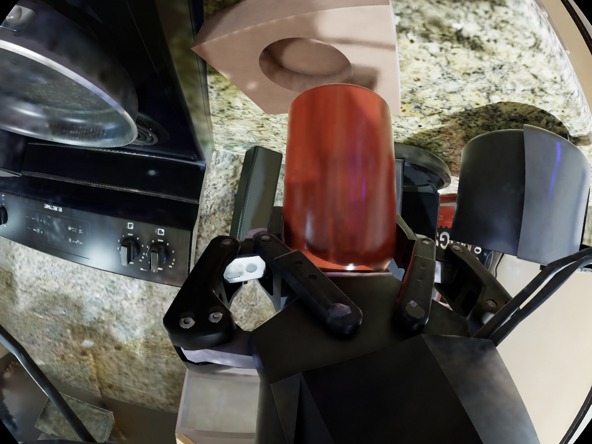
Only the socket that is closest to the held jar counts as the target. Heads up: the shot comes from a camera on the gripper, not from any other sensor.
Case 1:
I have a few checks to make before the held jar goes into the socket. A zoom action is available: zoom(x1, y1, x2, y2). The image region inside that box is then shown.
zoom(140, 0, 490, 350)
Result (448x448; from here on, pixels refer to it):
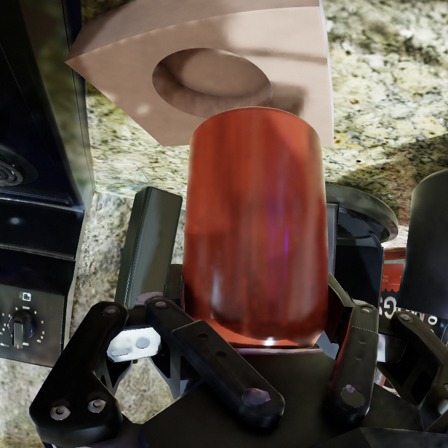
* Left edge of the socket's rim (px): (152, 82)
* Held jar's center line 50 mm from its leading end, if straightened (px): (243, 225)
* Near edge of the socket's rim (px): (213, 48)
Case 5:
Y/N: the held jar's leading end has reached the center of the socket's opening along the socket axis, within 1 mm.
No
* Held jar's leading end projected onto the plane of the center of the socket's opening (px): (261, 91)
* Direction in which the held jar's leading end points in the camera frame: [0.04, -1.00, 0.08]
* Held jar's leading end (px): (255, 141)
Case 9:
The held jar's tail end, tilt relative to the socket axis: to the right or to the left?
Right
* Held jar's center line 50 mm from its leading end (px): (256, 226)
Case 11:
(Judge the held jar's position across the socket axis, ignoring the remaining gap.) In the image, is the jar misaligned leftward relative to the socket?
No
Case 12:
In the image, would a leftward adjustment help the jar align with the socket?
Yes
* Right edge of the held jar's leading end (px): (313, 148)
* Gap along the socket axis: 36.7 mm
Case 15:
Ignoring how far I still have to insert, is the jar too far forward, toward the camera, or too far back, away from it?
It's too far forward.
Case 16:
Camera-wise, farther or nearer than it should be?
Nearer
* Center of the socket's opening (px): (211, 88)
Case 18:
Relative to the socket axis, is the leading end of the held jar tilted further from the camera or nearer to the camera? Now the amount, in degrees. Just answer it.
Further, 2.6 degrees
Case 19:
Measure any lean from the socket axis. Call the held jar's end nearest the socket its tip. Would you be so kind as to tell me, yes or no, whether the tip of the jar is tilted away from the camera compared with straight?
Yes
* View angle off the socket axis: 52.6 degrees
